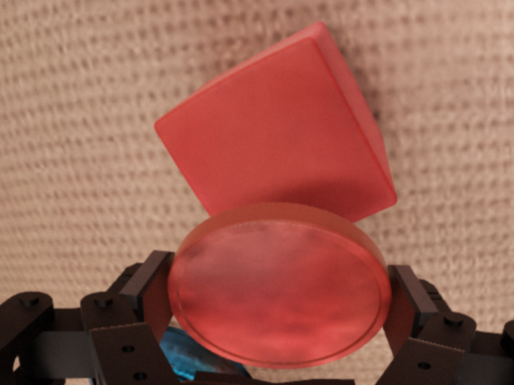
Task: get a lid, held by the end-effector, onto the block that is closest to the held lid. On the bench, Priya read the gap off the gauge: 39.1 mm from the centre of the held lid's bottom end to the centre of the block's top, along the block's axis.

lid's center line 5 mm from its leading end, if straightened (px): [277, 298]
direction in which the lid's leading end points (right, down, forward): [0.01, -0.49, 0.87]
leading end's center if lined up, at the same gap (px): [252, 215]
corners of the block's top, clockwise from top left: [147, 124], [309, 32], [399, 204], [244, 269]
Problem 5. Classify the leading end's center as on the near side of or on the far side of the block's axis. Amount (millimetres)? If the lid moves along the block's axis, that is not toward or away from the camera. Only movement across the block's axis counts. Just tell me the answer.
far side, 24 mm
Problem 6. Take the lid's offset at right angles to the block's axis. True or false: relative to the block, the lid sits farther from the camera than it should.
True
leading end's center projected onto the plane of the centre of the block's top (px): [292, 228]
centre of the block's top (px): [272, 164]
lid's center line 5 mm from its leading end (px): [278, 300]
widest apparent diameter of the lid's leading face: 217 px
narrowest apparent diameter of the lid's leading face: 149 px
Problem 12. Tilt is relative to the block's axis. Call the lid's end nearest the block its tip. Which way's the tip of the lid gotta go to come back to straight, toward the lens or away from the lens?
Away
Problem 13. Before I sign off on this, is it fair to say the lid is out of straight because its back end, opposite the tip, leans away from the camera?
Yes
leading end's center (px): [279, 289]
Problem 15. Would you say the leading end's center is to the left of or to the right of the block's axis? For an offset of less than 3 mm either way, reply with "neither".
right
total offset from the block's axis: 28 mm
